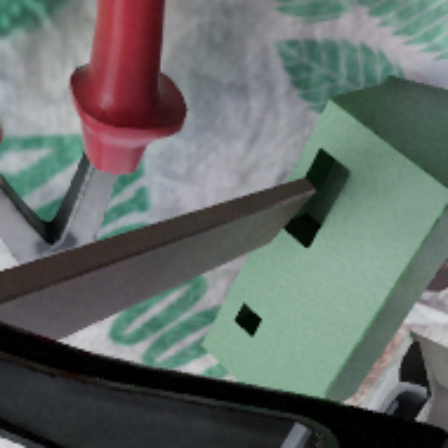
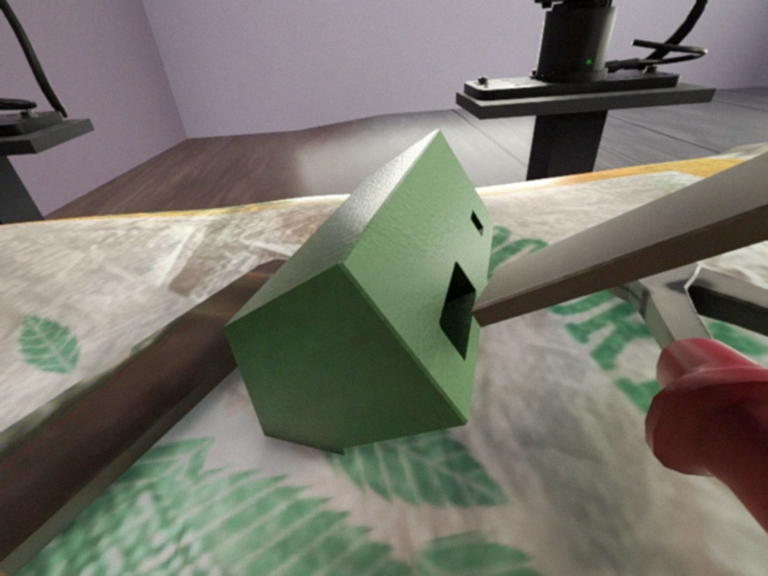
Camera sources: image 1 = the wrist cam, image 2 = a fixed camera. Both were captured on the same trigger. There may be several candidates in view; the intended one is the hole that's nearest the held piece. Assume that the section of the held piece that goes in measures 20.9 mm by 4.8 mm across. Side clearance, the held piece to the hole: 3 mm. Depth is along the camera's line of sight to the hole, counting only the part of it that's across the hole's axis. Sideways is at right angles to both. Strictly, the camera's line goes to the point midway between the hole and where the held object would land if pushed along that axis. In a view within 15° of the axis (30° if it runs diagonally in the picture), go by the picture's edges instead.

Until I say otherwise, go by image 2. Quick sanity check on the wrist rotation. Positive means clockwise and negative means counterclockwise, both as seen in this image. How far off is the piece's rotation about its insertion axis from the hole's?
9°

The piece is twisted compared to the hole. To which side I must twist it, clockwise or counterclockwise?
Counterclockwise

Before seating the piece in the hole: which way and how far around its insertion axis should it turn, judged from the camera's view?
counterclockwise 9°

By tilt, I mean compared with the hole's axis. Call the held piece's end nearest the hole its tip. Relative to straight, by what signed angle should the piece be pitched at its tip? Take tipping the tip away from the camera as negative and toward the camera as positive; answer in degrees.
+11°

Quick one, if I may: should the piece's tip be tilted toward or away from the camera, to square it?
Toward

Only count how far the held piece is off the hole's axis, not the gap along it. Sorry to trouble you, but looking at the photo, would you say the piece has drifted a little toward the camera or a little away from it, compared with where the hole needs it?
away

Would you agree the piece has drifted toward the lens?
No

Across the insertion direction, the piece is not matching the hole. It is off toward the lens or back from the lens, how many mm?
Back from the lens, 5.7 mm.
